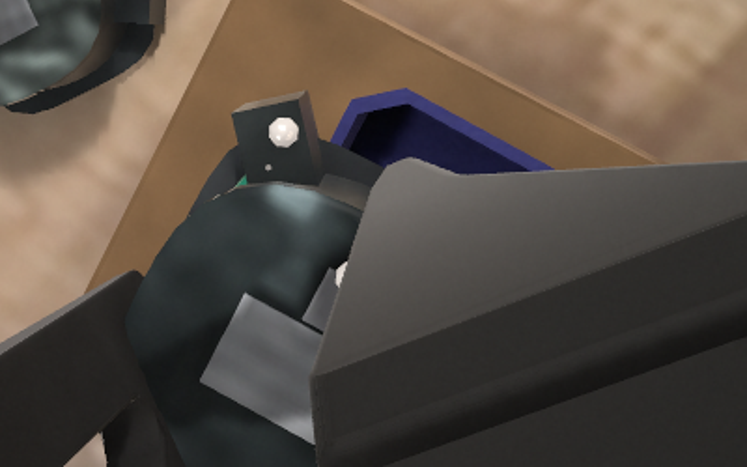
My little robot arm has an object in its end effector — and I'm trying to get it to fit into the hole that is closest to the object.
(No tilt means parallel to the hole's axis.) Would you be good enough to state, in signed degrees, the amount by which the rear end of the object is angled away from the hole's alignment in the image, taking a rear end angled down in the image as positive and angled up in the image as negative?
+4°
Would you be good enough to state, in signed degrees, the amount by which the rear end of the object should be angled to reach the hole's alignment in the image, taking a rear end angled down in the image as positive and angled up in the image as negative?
-4°
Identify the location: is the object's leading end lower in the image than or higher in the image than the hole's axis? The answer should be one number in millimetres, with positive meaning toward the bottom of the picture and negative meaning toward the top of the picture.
-4.0
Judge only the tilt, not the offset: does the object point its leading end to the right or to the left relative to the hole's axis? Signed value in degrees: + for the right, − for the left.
-4
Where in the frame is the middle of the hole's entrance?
[425, 269]
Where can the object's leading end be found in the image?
[333, 296]
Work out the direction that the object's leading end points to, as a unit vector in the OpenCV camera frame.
[0.15, -0.11, 0.98]
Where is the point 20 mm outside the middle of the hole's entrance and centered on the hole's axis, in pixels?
[412, 301]
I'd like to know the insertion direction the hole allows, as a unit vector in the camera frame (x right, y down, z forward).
[0.21, -0.04, 0.98]
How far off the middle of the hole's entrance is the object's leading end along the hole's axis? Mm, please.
Can't tell exactly when looking along the axis: probably 28 to 44 mm. A look from the side would help.
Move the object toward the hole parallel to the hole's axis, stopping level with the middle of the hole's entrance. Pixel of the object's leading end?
[375, 239]
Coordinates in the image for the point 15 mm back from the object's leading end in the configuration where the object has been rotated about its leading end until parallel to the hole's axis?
[307, 331]
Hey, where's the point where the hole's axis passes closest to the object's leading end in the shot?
[398, 336]
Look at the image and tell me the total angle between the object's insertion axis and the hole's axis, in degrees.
5
